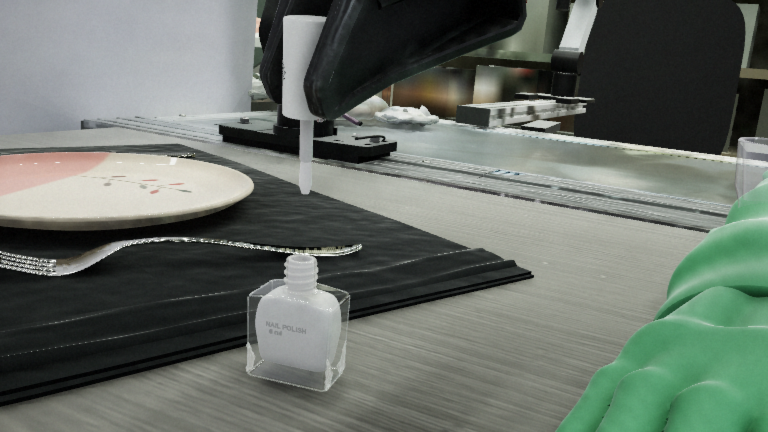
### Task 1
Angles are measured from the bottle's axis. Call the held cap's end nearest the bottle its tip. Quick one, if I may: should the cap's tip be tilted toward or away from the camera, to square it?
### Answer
Toward

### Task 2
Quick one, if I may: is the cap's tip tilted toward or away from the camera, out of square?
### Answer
Away

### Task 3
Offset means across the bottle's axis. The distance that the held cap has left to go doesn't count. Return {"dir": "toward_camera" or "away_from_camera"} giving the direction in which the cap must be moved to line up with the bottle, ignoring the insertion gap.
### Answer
{"dir": "away_from_camera"}
